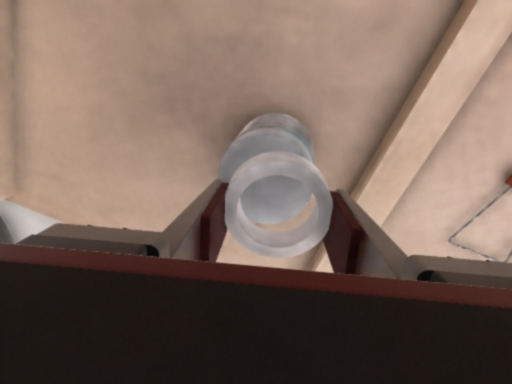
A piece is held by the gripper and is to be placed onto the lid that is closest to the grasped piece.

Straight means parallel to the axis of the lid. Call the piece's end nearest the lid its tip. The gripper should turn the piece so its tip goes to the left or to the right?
So the tip goes to the right.

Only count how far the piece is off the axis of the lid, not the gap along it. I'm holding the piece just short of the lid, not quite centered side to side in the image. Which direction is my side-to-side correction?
Leftward.

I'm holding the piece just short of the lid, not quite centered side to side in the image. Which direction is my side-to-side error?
Rightward.
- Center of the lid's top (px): (264, 182)
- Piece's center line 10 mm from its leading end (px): (277, 210)
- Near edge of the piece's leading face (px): (290, 152)
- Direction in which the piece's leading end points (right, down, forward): [0.07, -0.43, 0.90]
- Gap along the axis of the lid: 18 mm
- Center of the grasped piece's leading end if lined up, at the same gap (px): (259, 197)
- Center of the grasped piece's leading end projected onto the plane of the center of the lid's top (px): (280, 183)
